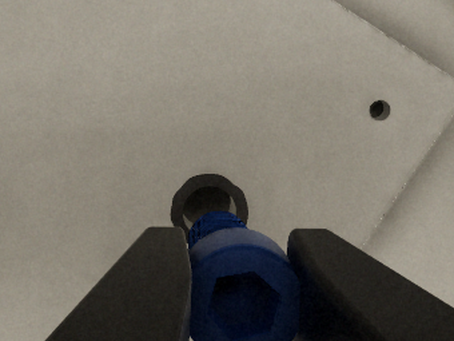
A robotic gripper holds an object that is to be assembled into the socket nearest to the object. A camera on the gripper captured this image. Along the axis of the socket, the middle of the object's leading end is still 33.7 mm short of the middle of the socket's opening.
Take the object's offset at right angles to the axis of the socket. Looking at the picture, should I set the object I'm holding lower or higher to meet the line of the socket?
lower

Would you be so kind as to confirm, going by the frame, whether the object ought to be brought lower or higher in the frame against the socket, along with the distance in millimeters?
Lower, 3 mm
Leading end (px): (218, 240)
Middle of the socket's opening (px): (209, 212)
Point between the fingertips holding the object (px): (221, 272)
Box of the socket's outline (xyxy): [182, 186, 236, 238]
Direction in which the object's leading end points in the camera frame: [0.03, -0.12, 0.99]
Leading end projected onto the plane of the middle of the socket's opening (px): (200, 192)
